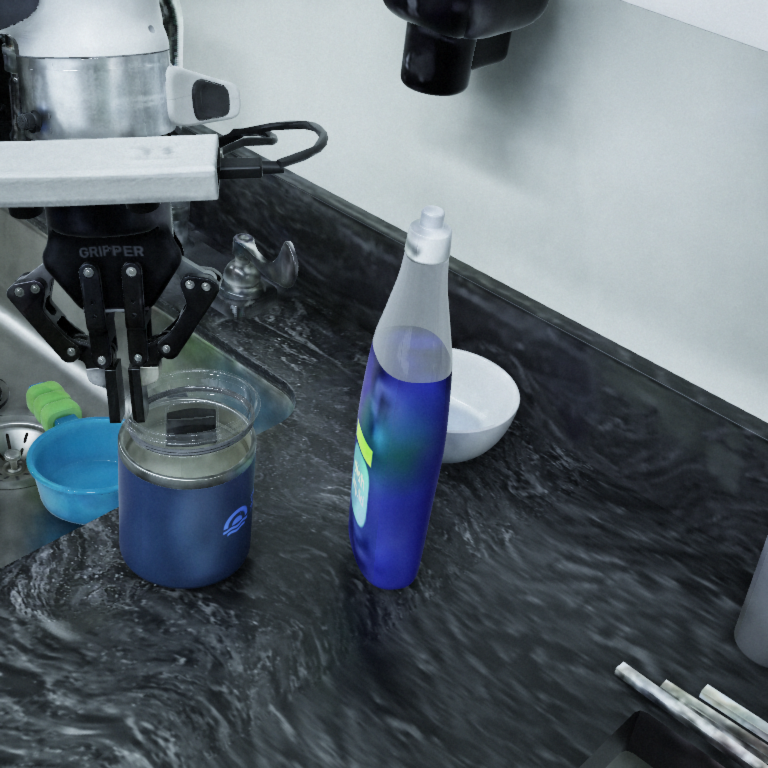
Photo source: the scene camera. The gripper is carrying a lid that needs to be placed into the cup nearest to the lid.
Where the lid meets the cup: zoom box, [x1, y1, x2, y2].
[30, 350, 290, 610]
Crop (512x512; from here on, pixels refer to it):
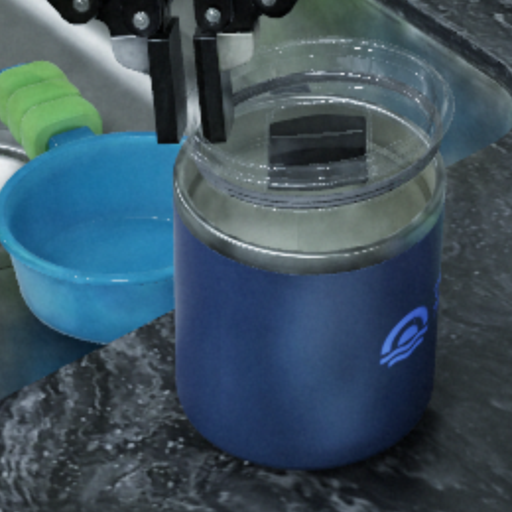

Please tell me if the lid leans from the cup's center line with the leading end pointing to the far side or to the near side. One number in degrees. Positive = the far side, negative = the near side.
-5

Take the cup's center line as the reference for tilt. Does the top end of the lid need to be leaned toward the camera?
Yes

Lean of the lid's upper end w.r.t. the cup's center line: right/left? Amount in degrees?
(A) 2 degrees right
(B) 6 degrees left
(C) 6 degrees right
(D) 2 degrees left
B

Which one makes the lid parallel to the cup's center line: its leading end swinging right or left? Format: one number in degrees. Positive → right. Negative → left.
-6

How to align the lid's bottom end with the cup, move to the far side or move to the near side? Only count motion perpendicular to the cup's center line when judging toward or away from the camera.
near side

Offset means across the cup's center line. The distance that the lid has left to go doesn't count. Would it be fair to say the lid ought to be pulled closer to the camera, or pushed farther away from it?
pulled

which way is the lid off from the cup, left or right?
right
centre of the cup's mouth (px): (310, 169)
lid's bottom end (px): (319, 148)
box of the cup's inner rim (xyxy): [182, 96, 436, 250]
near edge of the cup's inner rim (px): (308, 250)
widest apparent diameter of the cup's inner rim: 254 px
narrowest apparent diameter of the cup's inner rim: 154 px
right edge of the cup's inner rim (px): (437, 171)
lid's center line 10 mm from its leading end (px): (317, 122)
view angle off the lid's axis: 58 degrees
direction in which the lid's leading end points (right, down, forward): [0.00, 0.86, 0.50]
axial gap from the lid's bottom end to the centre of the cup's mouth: 7 mm
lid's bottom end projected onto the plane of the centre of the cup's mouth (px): (319, 164)
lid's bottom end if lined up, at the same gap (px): (311, 153)
